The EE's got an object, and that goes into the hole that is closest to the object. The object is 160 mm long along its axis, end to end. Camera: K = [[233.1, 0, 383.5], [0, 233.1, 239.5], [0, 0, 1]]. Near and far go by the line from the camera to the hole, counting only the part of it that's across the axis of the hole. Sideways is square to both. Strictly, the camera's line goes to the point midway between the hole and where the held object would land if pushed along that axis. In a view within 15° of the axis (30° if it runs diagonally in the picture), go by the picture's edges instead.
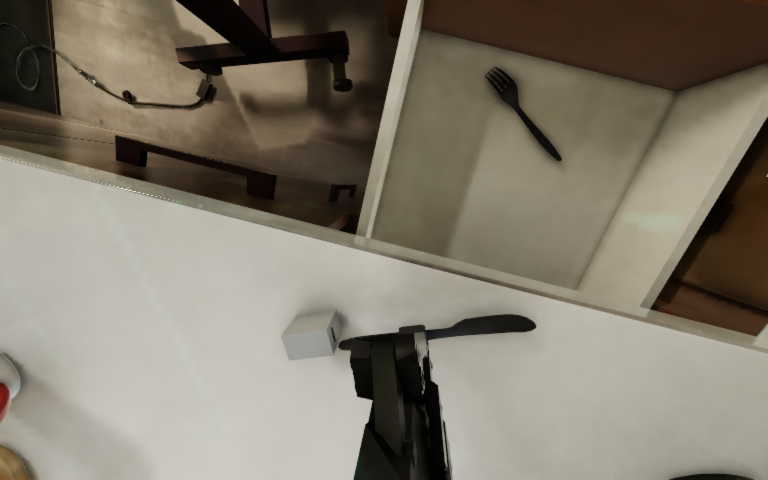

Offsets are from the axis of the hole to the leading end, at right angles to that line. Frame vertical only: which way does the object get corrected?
Toward the top
